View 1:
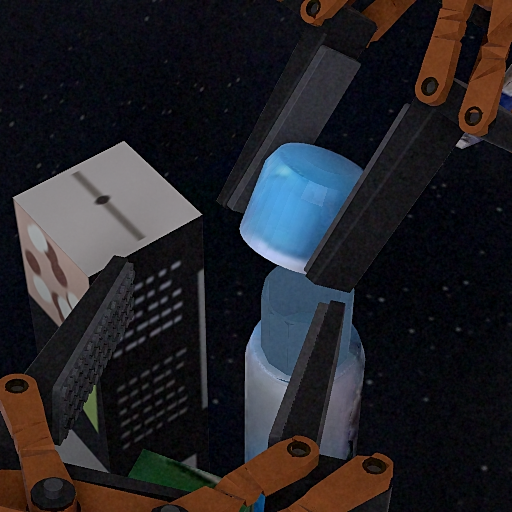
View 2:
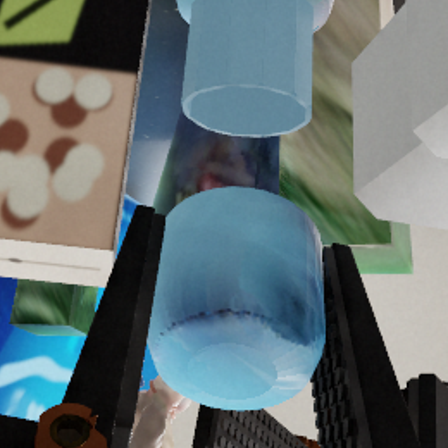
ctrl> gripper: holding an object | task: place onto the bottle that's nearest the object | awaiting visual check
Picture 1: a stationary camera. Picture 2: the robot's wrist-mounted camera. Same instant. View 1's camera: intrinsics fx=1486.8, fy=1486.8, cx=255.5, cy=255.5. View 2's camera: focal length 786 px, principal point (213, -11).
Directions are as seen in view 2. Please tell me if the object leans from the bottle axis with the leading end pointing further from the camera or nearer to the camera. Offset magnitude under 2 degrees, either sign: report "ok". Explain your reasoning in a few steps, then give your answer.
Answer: If it were straight, the object would be seen about 76° from end-on
It's seen about 48° from end-on
Its tail end leans 76 - 48 = 28° nearer to the camera, so its leading end points further from the camera
Final answer: Further
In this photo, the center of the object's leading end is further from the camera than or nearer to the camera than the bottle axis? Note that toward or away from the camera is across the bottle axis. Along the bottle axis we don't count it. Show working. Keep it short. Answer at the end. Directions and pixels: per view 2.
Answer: View 2: leading end at (239, 246), bottle at (246, 112)
View 1: leading end at (293, 245), bottle at (308, 291)
Let g be the gap along the axis, d the offset away from view 2's camera, and s the offset to the right in view 2
s ≈ 0.2 mm
In view 2 it looks 31.5 mm out along the axis: 0.92 g + 0.4 d = 31.5
In view 1 it looks 15.2 mm out along the axis: 0.66 g - 0.57 d - 0.49 s = 15.2
Solving: g = 30.5 mm, d = 8.5 mm
Final answer: Further
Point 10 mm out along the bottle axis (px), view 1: (309, 272)
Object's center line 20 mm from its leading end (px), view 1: (314, 193)
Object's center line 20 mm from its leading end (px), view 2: (235, 319)
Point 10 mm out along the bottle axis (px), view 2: (244, 151)
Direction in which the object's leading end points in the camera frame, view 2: [0.08, -0.50, 0.86]
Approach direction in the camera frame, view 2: [0.08, -0.84, 0.53]
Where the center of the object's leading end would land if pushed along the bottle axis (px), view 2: (247, 126)
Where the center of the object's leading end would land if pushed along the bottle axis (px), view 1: (291, 305)
